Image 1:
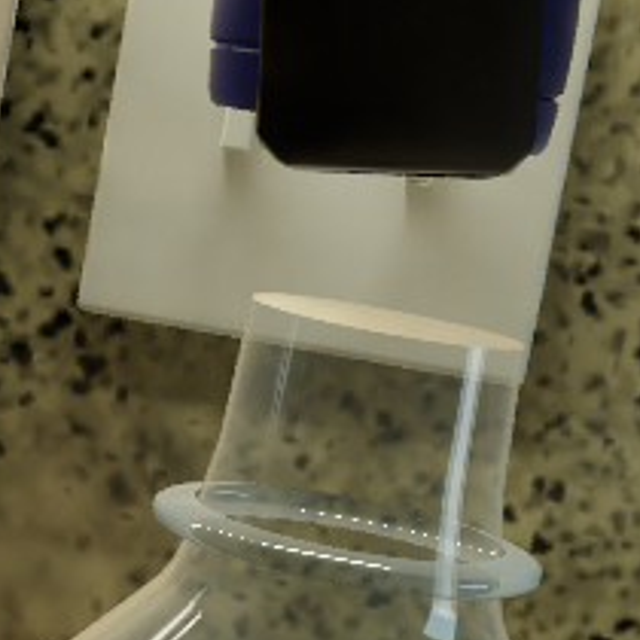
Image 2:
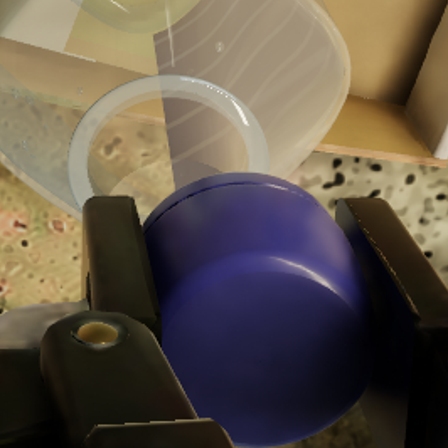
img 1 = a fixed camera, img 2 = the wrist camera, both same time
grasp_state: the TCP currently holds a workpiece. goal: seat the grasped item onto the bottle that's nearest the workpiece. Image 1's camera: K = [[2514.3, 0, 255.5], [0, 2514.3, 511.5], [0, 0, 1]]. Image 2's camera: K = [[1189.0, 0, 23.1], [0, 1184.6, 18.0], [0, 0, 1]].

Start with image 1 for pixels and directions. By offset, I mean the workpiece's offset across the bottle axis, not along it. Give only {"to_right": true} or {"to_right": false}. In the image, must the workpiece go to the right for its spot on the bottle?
{"to_right": true}
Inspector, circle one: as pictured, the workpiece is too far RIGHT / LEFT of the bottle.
Left
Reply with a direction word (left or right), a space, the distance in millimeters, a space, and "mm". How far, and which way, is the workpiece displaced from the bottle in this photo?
left 4.0 mm
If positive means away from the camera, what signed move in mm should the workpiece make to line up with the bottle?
-6.8 mm
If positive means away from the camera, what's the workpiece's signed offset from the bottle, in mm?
+6.8 mm
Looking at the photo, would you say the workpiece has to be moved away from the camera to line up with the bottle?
No
